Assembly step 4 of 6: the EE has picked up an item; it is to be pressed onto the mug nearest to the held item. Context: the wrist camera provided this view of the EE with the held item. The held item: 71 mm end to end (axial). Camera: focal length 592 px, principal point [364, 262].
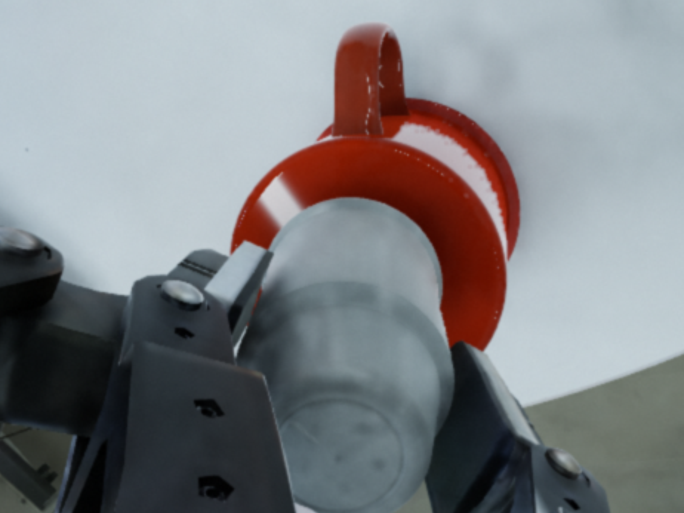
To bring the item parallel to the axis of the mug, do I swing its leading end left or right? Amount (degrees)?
right, 12°

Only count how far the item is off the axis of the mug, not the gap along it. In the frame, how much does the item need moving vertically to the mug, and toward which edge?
4 mm, toward the bottom edge
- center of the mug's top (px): [357, 283]
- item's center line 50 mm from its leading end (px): [342, 382]
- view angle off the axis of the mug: 25°
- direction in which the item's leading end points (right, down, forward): [0.02, -0.31, 0.95]
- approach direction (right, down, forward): [0.22, -0.32, 0.92]
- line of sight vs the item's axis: 20°

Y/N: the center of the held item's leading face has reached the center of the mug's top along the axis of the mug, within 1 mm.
no
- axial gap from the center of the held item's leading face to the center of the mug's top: 11 mm
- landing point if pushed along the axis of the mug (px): [361, 269]
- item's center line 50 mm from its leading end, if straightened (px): [285, 382]
